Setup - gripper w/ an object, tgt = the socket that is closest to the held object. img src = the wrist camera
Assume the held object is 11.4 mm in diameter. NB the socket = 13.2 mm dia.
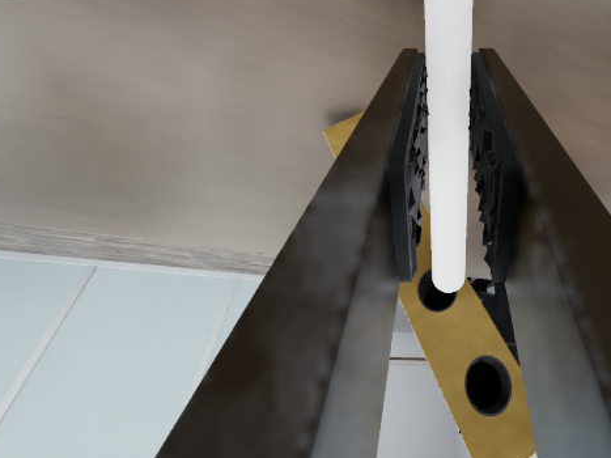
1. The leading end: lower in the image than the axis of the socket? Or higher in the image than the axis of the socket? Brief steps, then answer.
Leading end at [448, 278], socket at [437, 288]
Gap along the axis ≈ 4.5 mm
Pushed straight in, it lands at [448, 281]
Its miss has a component of 6.9 px up in the image
Scale that way ≈ 3.07 px/mm
Offset = 6.9 / 3.07 = 2.2 mm
So: Higher
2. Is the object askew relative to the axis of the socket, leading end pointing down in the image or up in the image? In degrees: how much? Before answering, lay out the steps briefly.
Leading end at [448, 278]
50 mm back along its center line: [448, 161]
If it were straight, that would be at [445, 227]
The difference has a component of 73.5 px up in the image
At about 3.54 px/mm, that's 73.5 / 3.54 = 20.8 mm
Its rear end leans asin(20.8 / 50) = 25° that way, so its leading end points down in the image
So: Down, 25 deg
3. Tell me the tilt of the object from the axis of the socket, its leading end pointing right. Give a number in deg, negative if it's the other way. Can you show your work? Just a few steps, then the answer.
Leading end at [448, 278]
50 mm back along its center line: [448, 161]
If it were straight, that would be at [445, 227]
The difference has a component of 3.5 px right
At about 3.81 px/mm, that's 3.5 / 3.81 = 0.9 mm
Its rear end leans asin(0.9 / 50) = 1° that way, so its leading end points left
So: -1
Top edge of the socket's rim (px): [437, 269]
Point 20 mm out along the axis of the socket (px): [434, 274]
